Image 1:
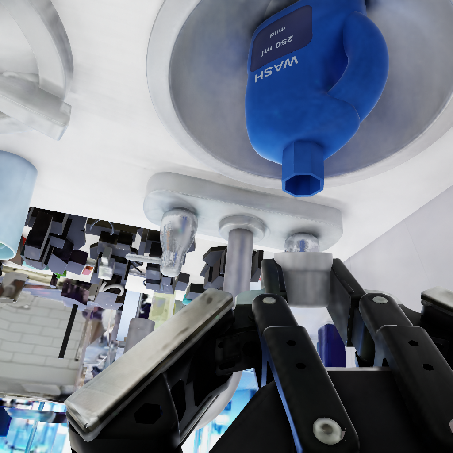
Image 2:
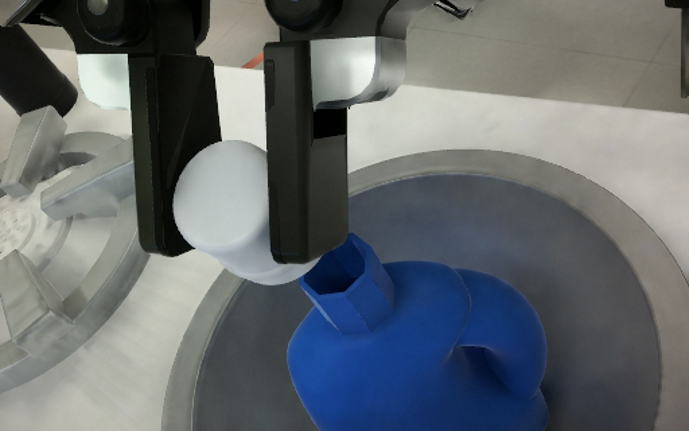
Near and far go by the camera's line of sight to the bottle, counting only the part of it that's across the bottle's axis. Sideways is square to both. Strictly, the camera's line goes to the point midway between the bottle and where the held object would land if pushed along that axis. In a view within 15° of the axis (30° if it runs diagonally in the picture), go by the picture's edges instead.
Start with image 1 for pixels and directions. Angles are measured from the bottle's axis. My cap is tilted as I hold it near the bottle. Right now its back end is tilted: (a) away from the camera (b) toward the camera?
a
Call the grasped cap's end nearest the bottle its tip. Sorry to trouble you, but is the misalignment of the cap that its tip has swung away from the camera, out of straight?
No
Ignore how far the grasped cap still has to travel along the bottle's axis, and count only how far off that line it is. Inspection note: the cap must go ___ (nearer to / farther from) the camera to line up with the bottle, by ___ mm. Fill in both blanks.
Nearer to, 9.3 mm
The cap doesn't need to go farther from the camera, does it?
No, it doesn't.
